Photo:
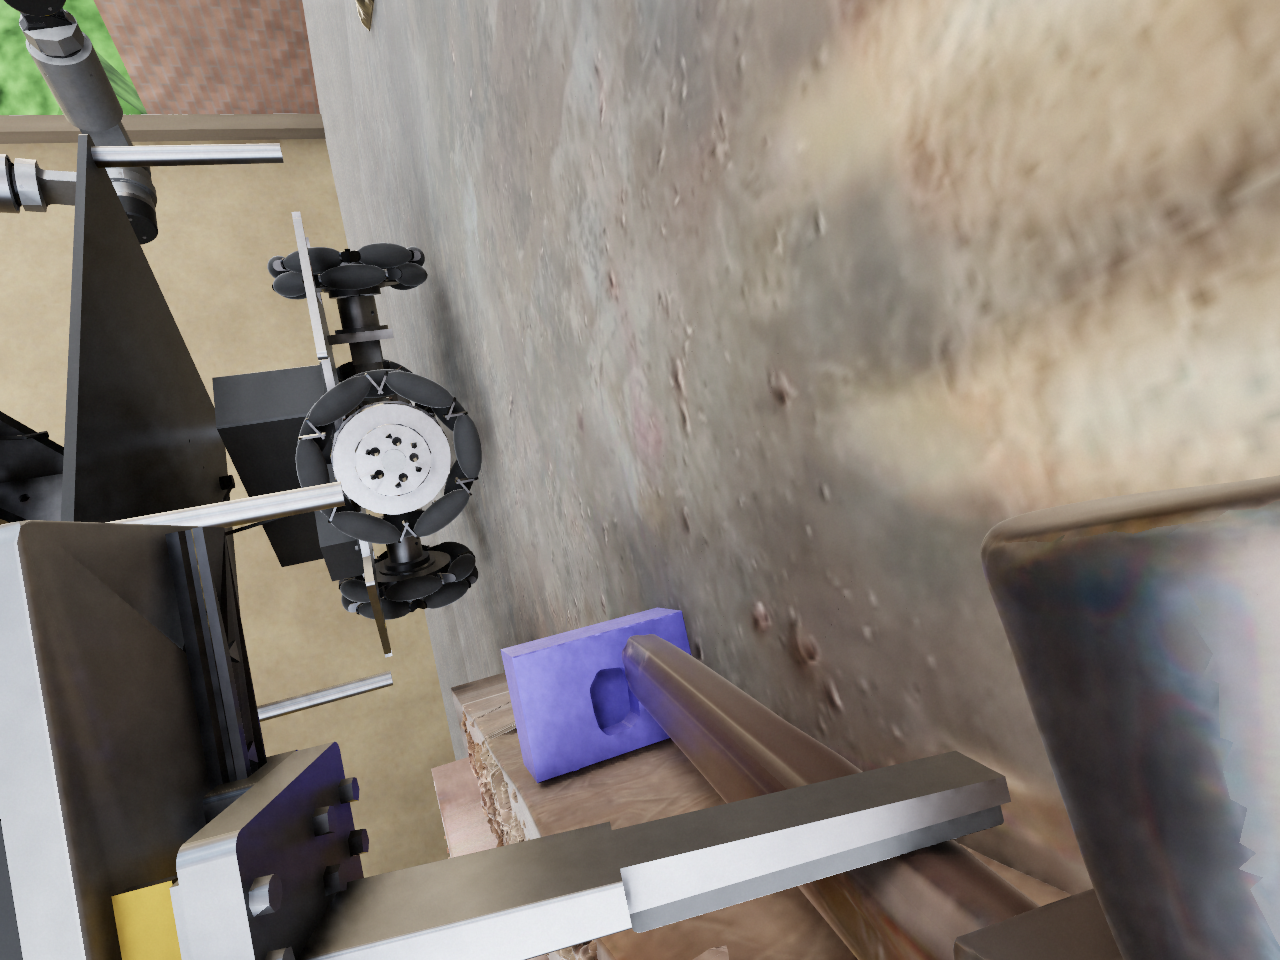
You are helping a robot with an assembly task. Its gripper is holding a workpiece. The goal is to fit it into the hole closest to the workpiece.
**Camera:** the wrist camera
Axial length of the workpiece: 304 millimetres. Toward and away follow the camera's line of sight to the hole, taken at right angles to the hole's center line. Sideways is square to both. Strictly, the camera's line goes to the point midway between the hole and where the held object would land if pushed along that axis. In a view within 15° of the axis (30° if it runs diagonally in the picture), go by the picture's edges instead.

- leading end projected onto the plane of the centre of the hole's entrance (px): (639, 661)
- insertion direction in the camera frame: [-0.33, 0.12, 0.94]
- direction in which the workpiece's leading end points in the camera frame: [-0.17, 0.09, 0.98]
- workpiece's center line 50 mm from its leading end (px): (667, 683)
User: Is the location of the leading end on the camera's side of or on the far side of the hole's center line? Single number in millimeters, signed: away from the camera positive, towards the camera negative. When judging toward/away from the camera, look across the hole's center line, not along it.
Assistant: 4.0
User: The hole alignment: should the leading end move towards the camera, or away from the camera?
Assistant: towards
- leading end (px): (645, 663)
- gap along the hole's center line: 8.2 mm
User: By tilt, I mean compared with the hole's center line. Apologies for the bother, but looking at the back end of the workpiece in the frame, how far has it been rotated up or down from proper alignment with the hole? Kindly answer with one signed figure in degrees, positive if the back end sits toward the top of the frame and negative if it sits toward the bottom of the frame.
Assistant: -6°
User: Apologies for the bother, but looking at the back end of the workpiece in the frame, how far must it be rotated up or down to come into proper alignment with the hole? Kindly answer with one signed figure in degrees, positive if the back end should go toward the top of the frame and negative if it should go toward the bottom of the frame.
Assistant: +6°
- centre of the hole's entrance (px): (615, 699)
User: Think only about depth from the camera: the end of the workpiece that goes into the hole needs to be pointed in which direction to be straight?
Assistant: Toward the camera
